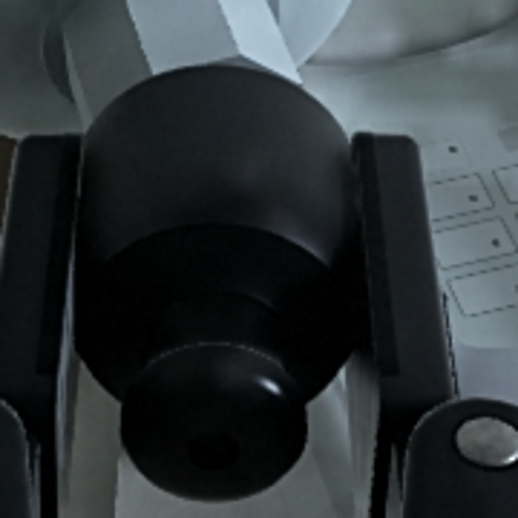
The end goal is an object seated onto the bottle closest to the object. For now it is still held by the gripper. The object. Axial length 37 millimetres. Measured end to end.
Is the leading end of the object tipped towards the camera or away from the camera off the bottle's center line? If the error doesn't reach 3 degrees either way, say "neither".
Away
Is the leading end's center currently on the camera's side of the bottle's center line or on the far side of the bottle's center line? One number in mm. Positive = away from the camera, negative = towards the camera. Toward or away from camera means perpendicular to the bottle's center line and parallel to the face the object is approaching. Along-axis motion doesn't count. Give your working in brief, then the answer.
Leading end at [215, 174], bottle at [203, 138]
Gap along the axis ≈ 4.8 mm
Pushed straight on, it lands at [202, 139]
Its miss has a component of 0.2 px away from the camera
Scale that way ≈ 6.66 px/mm
Offset = 0.2 / 6.66 = 0.0 mm
Answer: 0.0
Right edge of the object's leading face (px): [352, 142]
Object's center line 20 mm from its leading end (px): [214, 313]
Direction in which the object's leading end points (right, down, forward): [-0.01, -0.54, 0.84]
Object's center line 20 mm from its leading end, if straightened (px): [274, 332]
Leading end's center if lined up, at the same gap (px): [216, 173]
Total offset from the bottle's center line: 0.0 mm
